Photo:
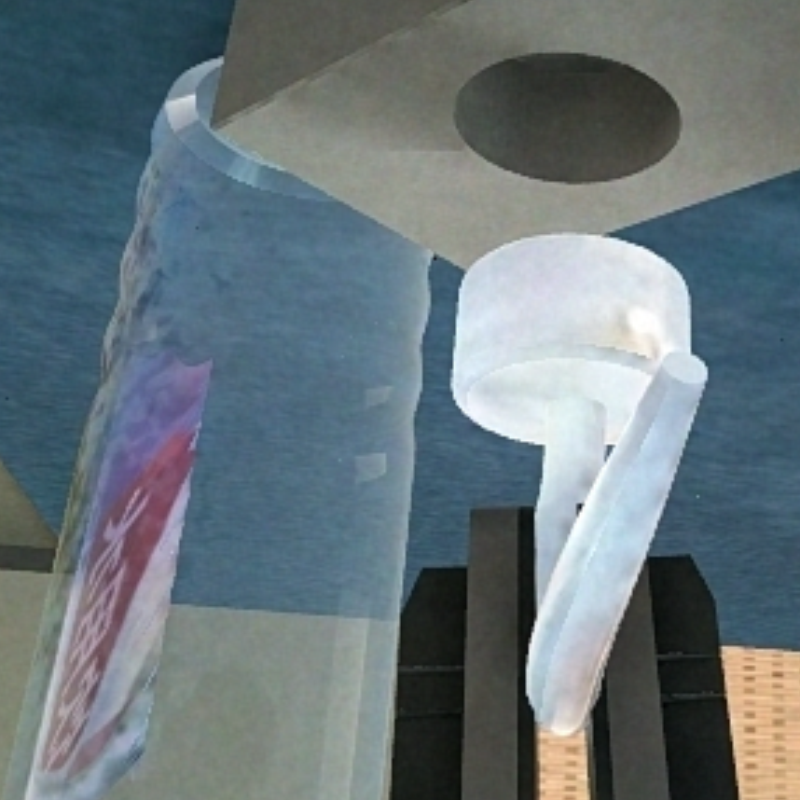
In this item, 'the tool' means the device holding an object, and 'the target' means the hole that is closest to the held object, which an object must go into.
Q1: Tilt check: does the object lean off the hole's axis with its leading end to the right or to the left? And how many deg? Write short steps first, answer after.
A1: Leading end at [574, 289]
50 mm back along its center line: [566, 665]
If it were straight, that would be at [554, 671]
The difference has a component of 11.6 px to the right
At about 8.62 px/mm, that's 11.6 / 8.62 = 1.3 mm
Its back end leans asin(1.3 / 50) = 1° that way, so its leading end points to the left
Answer: Left, 1 degree
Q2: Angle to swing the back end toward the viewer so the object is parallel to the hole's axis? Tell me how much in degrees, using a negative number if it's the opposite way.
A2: -4
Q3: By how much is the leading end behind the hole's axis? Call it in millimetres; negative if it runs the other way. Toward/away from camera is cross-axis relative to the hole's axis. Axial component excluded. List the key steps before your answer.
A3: Leading end at [574, 289], hole at [567, 123]
Gap along the axis ≈ 24.8 mm
Pushed straight in, it lands at [583, 135]
Its miss has a component of 10.3 px away from the viewer
Scale that way ≈ 3.94 px/mm
Offset = 10.3 / 3.94 = 2.6 mm
Answer: 2.6
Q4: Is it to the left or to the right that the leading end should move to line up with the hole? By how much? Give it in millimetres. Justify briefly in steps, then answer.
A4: Leading end at [574, 289], hole at [567, 123]
Gap along the axis ≈ 24.8 mm
Pushed straight in, it lands at [583, 135]
Its miss has a component of 16.0 px to the right
Scale that way ≈ 6.99 px/mm
Offset = 16.0 / 6.99 = 2.3 mm
Answer: Left, 2.3 mm
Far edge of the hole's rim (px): [565, 183]
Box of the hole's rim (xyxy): [453, 52, 681, 183]
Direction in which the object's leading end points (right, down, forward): [0.00, -0.88, 0.48]
